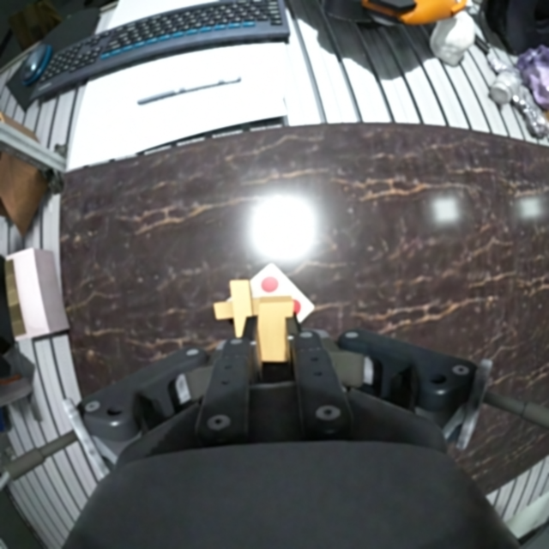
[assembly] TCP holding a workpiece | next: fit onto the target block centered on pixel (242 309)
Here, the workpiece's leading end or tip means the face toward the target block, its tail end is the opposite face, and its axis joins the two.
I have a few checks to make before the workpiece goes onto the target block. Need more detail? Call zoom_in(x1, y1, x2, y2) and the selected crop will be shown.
zoom_in(210, 260, 350, 400)
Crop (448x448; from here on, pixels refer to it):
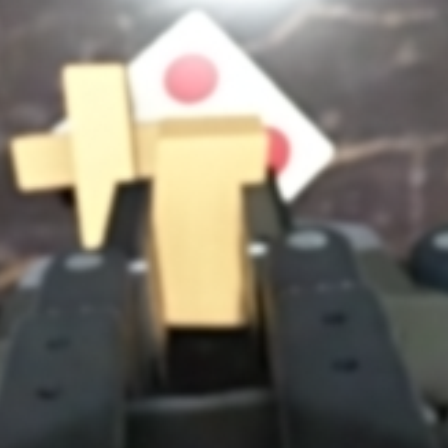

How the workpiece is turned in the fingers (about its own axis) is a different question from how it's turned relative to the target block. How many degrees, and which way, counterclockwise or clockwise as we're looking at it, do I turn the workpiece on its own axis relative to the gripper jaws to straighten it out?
10 degrees counterclockwise

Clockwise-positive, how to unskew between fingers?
-10°

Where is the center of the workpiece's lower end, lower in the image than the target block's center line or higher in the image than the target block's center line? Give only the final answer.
lower

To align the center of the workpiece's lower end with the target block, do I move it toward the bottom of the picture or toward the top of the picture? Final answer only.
up

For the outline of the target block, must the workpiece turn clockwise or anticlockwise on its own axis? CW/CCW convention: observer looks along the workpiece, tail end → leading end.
anticlockwise

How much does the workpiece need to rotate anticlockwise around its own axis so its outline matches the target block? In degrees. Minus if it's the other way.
10

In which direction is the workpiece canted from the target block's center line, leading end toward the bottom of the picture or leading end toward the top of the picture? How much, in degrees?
14° up

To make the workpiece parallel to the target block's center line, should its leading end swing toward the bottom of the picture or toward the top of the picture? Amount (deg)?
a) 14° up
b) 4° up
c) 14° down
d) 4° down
c

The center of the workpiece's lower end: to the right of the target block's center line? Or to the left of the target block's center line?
right

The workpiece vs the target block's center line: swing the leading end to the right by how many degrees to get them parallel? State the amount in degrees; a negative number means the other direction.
0
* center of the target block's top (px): (103,160)
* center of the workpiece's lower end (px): (205,201)
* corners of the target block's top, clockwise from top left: (64,68), (122,62), (142,249), (84,254)
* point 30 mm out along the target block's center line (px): (83,176)
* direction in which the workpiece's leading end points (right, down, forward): [0.00, -0.22, 0.98]

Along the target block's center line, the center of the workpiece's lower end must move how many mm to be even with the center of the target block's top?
Can't tell exactly from nearly end-on: probably 24 to 45 mm. A look from the side would settle it.
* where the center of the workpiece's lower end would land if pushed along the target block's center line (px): (206,180)
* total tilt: 14°
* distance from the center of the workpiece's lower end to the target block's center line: 23.2 mm
